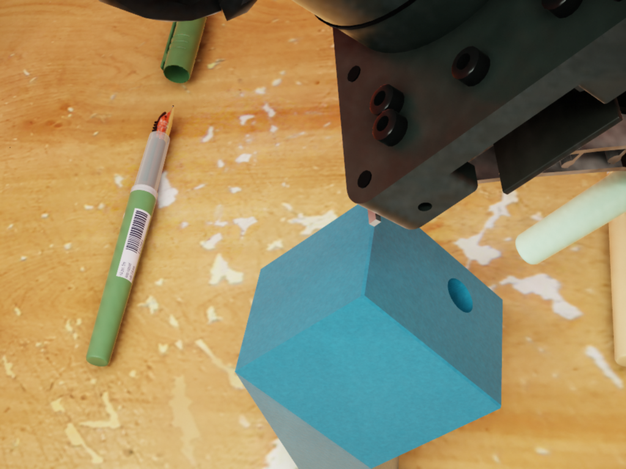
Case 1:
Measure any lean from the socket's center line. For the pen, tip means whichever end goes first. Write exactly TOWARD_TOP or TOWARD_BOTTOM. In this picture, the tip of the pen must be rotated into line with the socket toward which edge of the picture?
TOWARD_TOP
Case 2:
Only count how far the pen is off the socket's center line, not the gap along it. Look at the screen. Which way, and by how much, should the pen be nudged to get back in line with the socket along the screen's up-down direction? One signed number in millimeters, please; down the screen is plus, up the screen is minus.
+1.9 mm
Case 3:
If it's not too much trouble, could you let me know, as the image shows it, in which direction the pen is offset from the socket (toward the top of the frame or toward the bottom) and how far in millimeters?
Toward the top of the frame, 1.9 mm
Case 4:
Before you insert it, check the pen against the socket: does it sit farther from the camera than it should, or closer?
Closer
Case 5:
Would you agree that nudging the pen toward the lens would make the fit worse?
Yes
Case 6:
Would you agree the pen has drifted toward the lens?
Yes
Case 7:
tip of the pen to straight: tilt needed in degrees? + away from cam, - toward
-3°
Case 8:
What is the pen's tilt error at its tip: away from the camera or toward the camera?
The tip is off by 3° away from the camera.
